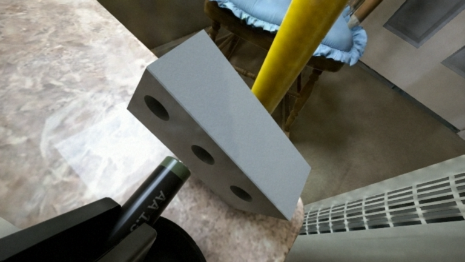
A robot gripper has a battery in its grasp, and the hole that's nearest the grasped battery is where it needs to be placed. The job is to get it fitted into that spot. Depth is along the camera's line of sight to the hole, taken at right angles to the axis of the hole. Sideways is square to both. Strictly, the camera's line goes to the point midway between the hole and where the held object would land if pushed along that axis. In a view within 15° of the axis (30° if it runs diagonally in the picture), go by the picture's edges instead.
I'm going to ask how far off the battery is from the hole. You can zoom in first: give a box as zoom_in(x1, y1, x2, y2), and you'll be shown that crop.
zoom_in(60, 60, 250, 250)
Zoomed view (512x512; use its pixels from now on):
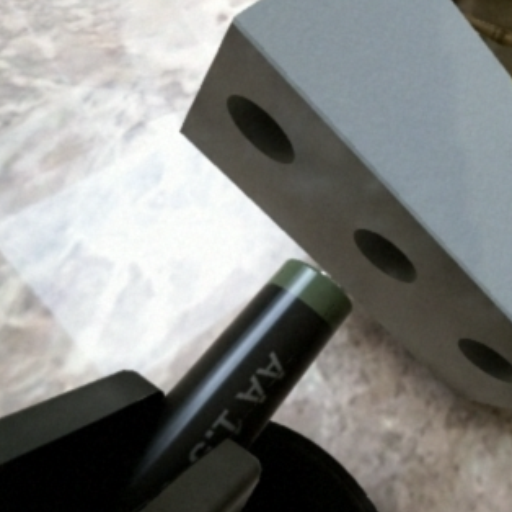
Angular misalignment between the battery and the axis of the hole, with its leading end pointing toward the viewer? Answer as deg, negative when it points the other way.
1
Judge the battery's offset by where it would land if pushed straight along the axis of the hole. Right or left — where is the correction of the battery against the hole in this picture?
Right
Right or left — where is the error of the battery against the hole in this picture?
Left
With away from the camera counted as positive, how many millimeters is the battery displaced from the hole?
-6 mm
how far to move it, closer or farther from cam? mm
farther, 6 mm
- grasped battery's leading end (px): [325, 278]
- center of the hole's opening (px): [384, 256]
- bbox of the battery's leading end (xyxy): [292, 252, 358, 304]
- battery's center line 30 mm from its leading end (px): [190, 442]
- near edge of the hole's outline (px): [395, 245]
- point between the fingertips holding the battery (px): [164, 477]
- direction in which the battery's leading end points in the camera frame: [0.51, -0.70, 0.51]
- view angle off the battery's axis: 76 deg
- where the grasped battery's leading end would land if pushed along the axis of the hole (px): [369, 228]
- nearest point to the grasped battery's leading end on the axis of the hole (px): [344, 305]
